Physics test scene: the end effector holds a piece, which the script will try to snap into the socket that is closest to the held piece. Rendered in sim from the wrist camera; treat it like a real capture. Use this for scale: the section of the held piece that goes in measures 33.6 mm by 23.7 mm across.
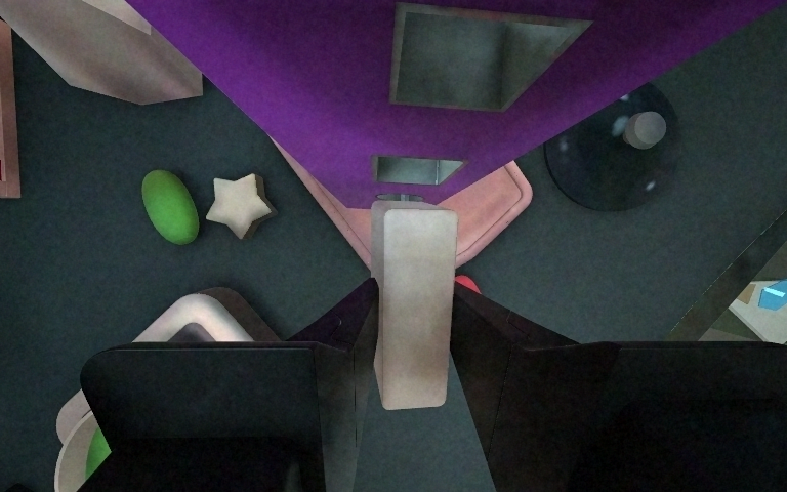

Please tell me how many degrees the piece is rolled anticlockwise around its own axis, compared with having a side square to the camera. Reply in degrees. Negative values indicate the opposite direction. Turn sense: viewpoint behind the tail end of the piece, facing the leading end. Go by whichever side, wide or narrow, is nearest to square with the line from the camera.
-15
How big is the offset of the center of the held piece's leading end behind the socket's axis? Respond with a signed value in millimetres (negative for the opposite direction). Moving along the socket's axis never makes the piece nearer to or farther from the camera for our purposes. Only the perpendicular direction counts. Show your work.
Leading end at (409, 203), socket at (413, 173)
Gap along the axis ≈ 10.9 mm
Pushed straight in, it lands at (411, 172)
Its miss has a component of 1.1 px toward the viewer
Scale that way ≈ 0.7 px/mm
Offset = 1.1 / 0.7 = 1.6 mm
So: -1.6
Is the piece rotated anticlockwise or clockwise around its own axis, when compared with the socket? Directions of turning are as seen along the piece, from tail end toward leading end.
Clockwise
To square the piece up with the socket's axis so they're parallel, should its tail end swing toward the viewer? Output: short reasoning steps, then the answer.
If it were straight, the piece would be seen about 82° from end-on
It's seen about 95° from end-on
Its tail end leans 95 - 82 = 13° away from the viewer, so its leading end points toward the viewer
So: Yes
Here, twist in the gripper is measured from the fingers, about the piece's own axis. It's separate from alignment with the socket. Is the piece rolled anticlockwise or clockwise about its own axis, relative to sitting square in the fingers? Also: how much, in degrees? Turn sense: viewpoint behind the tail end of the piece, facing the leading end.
9° clockwise
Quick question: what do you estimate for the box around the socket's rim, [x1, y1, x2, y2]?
[375, 155, 464, 185]
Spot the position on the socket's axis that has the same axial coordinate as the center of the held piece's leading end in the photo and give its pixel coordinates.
(411, 204)
